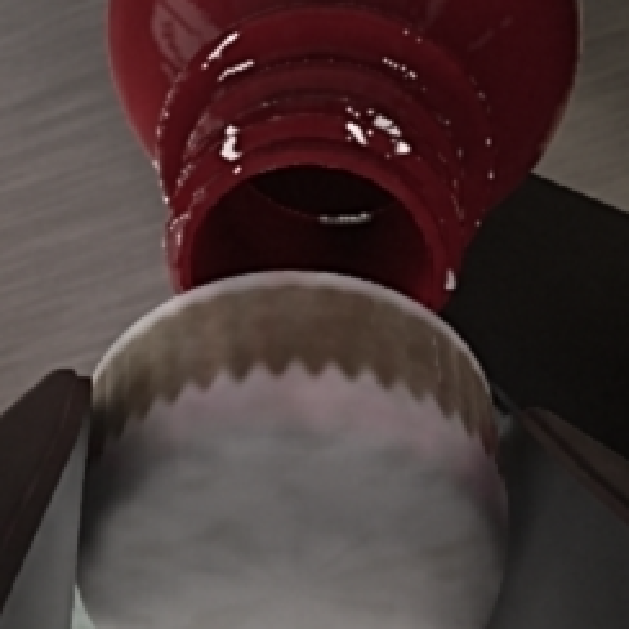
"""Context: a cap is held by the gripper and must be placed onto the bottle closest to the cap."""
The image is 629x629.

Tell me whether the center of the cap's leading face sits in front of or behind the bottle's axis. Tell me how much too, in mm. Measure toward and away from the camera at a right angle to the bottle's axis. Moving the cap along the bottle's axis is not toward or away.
4.1 mm in front
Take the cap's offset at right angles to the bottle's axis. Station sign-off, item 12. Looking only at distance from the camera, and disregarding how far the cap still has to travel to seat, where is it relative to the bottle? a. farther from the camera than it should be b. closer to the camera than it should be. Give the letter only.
b
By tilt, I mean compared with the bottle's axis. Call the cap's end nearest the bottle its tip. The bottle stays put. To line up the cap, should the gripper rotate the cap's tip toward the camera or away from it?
Rotate the tip 4° away from the camera.
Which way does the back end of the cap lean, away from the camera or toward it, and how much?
Away from the camera, 4 degrees.
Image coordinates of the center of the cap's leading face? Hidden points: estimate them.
(287, 433)
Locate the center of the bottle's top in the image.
(311, 271)
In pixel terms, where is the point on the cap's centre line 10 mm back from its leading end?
(291, 531)
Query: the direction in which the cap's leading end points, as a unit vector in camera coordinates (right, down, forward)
[-0.03, -0.63, 0.78]
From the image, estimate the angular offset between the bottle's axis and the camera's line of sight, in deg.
32
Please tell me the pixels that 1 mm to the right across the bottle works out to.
11.2
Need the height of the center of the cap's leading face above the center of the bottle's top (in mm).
29.0
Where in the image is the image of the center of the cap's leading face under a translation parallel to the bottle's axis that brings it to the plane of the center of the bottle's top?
(315, 232)
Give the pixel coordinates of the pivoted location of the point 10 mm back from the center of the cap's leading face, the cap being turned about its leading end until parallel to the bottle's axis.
(274, 522)
